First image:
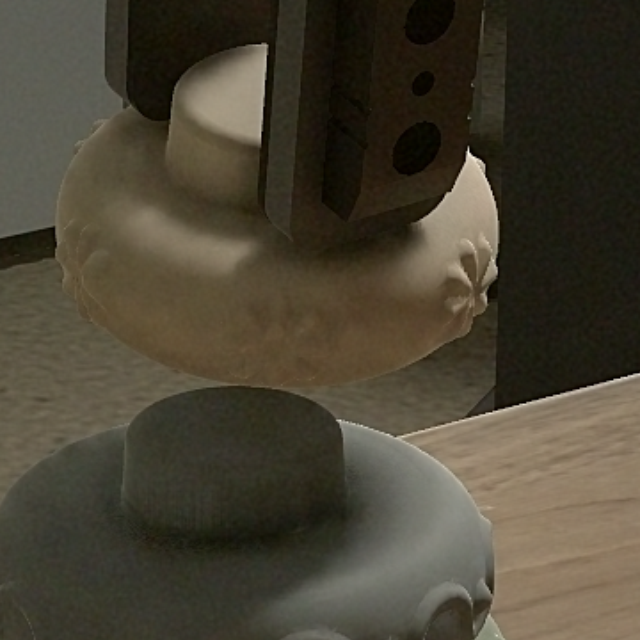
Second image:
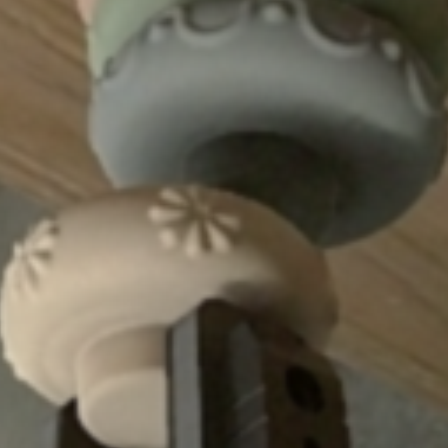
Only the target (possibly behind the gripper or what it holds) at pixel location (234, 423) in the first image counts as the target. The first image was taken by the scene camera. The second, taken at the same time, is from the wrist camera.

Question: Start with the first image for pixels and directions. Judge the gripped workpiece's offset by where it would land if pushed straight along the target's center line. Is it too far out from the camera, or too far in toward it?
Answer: Too far out from the camera, 12 mm.

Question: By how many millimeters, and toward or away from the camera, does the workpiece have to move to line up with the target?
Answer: 12 mm toward the camera.

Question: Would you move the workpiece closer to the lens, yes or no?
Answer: Yes

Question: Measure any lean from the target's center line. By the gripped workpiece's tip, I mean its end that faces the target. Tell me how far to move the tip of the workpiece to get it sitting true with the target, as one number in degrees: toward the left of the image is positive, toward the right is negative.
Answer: -2.7°

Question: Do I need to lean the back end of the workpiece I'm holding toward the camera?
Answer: No.

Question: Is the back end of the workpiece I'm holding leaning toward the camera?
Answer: Yes.

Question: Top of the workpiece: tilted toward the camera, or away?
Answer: Toward

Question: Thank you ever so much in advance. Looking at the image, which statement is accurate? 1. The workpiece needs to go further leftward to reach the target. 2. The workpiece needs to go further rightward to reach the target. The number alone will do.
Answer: 1

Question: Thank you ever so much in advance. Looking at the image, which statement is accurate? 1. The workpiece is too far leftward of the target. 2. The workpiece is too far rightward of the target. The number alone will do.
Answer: 2
